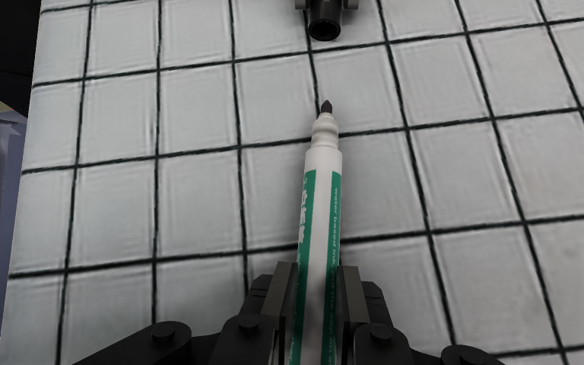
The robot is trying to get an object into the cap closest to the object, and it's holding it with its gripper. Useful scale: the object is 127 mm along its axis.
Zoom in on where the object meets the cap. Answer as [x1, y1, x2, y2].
[230, 0, 460, 230]
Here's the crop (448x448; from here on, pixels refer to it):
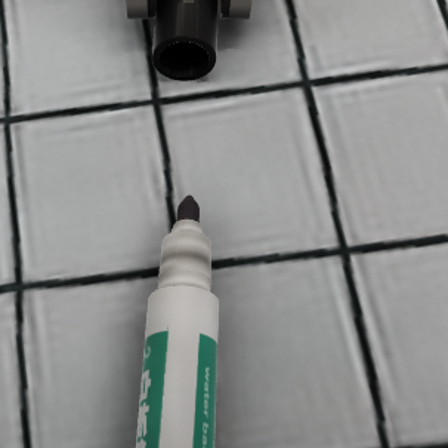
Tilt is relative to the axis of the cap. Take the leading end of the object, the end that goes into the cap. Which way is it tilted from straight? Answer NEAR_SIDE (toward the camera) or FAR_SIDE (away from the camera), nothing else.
FAR_SIDE
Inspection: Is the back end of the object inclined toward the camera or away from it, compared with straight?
The back end is inclined 3.2° toward the camera.
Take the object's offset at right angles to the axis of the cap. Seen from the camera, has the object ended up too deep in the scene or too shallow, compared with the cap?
Too shallow
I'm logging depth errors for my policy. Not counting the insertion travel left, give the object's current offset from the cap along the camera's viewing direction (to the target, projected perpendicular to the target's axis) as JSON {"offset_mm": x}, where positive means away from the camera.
{"offset_mm": -3.2}
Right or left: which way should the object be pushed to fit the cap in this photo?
It should be pushed to the left.
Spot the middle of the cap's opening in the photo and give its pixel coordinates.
(184, 60)
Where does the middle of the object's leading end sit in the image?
(189, 196)
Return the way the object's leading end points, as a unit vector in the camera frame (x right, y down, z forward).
[0.08, -0.93, 0.37]
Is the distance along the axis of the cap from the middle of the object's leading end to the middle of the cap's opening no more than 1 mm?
no
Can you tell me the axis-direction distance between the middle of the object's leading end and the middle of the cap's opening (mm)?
39.6
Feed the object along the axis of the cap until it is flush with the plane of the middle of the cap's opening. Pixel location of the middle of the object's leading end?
(196, 51)
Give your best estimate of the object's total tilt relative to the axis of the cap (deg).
3.2
